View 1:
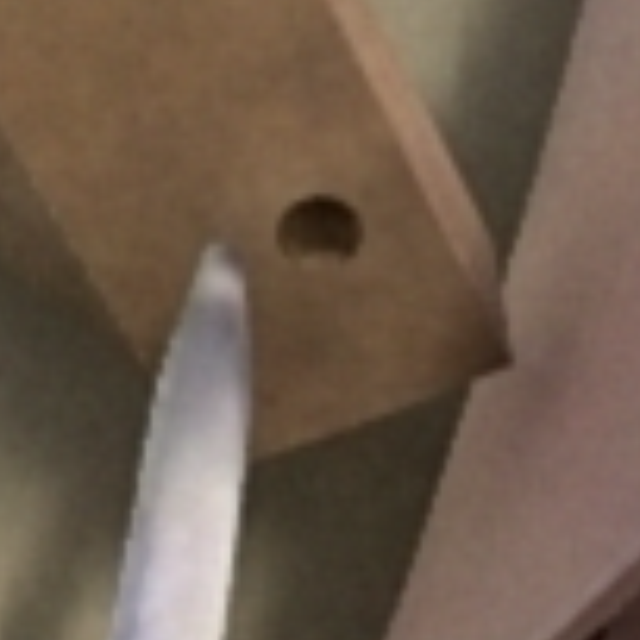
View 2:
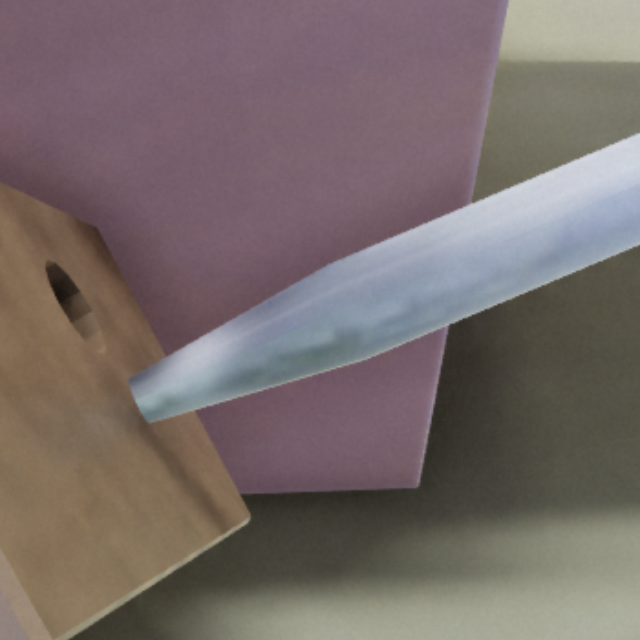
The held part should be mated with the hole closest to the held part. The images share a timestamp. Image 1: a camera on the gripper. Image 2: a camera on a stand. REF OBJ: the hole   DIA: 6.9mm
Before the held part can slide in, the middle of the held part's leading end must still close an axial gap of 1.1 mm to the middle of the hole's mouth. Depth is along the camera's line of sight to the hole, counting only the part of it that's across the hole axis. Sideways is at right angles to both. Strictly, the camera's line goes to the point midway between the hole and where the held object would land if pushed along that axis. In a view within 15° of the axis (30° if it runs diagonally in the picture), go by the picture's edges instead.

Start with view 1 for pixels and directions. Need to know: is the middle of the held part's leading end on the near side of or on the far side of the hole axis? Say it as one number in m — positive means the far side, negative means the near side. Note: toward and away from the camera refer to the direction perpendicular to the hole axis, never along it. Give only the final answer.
0.0023
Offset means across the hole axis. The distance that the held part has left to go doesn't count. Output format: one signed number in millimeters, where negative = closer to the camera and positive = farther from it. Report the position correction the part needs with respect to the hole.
-2.3
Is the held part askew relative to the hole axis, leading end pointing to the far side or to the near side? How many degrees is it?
Near side, 7.1°
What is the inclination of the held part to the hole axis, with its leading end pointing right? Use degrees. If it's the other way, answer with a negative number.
0.6
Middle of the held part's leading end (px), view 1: (222, 259)
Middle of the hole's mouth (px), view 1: (319, 233)
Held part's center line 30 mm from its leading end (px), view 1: (185, 549)
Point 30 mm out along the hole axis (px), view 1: (315, 477)
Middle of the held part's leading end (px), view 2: (139, 401)
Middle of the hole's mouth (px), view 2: (76, 307)
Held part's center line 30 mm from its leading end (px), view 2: (555, 217)
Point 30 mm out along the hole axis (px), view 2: (479, 80)
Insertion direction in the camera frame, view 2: [-0.89, 0.45, 0.13]
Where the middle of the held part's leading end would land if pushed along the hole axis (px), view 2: (125, 409)
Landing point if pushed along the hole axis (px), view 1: (223, 252)
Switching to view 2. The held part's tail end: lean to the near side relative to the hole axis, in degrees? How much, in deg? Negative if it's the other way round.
-5.3
